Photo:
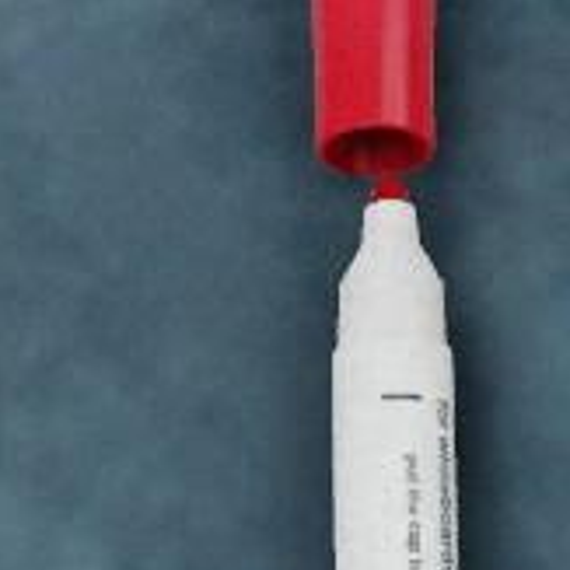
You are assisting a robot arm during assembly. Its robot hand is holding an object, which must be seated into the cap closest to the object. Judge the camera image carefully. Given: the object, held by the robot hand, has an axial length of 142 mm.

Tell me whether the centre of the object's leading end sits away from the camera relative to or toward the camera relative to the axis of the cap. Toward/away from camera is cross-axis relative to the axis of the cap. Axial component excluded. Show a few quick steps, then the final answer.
Leading end at (389, 171), cap at (375, 151)
Gap along the axis ≈ 4.0 mm
Pushed straight in, it lands at (389, 146)
Its miss has a component of 5.4 px toward the camera
Scale that way ≈ 3.55 px/mm
Offset = 5.4 / 3.55 = 1.5 mm
So: toward
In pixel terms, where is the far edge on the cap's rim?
(376, 174)
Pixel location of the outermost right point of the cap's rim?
(427, 150)
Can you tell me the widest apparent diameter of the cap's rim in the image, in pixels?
103
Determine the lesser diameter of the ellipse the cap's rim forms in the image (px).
47
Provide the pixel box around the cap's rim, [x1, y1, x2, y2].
[324, 127, 426, 174]
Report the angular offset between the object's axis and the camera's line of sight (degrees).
61
